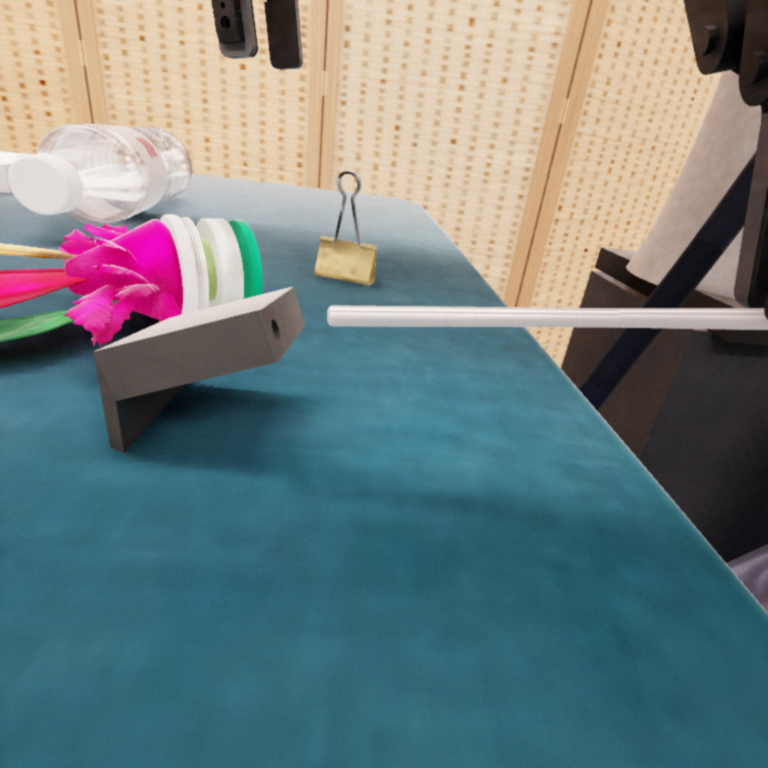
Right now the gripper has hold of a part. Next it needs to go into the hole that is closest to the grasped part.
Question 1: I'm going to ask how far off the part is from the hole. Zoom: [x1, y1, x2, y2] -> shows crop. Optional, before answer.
[190, 230, 480, 520]
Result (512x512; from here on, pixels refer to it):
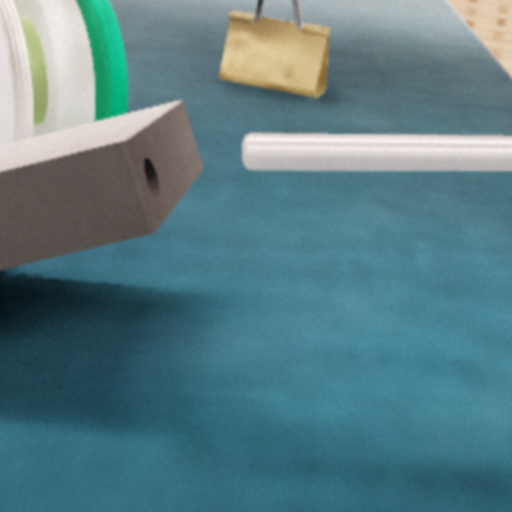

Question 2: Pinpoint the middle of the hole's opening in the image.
[152, 178]

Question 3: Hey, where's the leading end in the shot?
[244, 151]

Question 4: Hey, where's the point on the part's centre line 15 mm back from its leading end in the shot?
[368, 152]

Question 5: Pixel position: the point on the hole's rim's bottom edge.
[157, 197]

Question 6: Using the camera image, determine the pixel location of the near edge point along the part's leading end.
[240, 152]

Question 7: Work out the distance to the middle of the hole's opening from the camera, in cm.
11.2 cm

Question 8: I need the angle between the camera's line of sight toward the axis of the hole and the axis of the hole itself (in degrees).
75

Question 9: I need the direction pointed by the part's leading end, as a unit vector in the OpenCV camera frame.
[-1.00, -0.02, 0.08]

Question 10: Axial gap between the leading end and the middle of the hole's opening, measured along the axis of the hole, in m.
0.014 m

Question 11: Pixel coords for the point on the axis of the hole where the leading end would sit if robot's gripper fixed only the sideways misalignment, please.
[253, 152]

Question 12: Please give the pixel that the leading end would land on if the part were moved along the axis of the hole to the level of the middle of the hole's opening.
[136, 178]

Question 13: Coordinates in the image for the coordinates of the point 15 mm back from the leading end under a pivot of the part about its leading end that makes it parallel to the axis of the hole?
[365, 121]

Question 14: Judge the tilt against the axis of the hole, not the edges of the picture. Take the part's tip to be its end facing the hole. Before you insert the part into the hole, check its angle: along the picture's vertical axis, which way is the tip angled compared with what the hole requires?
Up

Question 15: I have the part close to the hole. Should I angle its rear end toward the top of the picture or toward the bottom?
Top

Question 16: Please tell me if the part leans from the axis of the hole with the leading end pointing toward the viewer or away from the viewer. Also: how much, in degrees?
3 degrees away

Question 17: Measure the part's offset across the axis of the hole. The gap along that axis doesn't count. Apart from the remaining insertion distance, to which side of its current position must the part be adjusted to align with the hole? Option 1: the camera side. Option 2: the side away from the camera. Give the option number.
2
